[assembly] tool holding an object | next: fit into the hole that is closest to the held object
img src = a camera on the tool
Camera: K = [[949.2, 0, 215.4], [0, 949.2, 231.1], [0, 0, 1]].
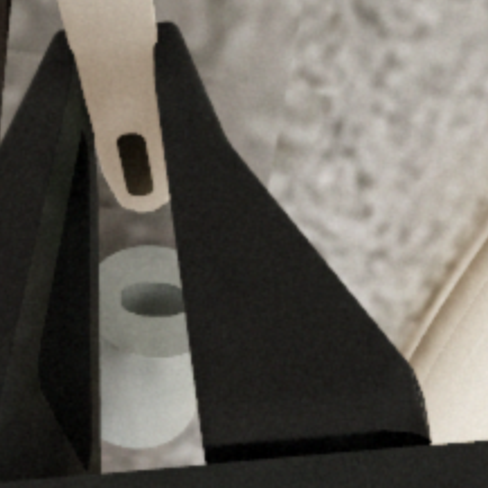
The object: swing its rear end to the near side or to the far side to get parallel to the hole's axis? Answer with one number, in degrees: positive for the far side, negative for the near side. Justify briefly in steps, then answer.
Leading end at (145, 204)
30 mm back along its center line: (125, 99)
If it were straight, that would be at (167, 78)
The difference has a component of 23.7 px to the near side
At about 4.24 px/mm, that's 23.7 / 4.24 = 5.6 mm
Its rear end leans asin(5.6 / 30) = 11° that way, so its leading end points to the far side
Final answer: 11
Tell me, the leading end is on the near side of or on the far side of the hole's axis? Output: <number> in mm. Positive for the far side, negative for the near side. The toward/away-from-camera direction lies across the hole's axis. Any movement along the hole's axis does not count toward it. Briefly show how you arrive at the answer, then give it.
Leading end at (145, 204), hole at (154, 299)
Gap along the axis ≈ 25.1 mm
Pushed straight in, it lands at (131, 287)
Its miss has a component of 7.3 px to the far side
Scale that way ≈ 4.0 px/mm
Offset = 7.3 / 4.0 = 1.8 mm
Final answer: 1.8
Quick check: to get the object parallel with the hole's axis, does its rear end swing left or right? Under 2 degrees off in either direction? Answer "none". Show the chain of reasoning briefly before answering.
Leading end at (145, 204)
30 mm back along its center line: (125, 99)
If it were straight, that would be at (167, 78)
The difference has a component of 36.2 px left
At about 6.45 px/mm, that's 36.2 / 6.45 = 5.6 mm
Its rear end leans asin(5.6 / 30) = 11° that way, so its leading end points right
Final answer: Right
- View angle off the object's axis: 33 degrees
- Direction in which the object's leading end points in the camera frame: [0.04, 0.51, 0.86]
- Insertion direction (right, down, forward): [-0.17, 0.64, 0.75]
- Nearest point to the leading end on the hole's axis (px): (171, 217)
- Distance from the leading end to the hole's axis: 5.3 mm
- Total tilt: 15 degrees
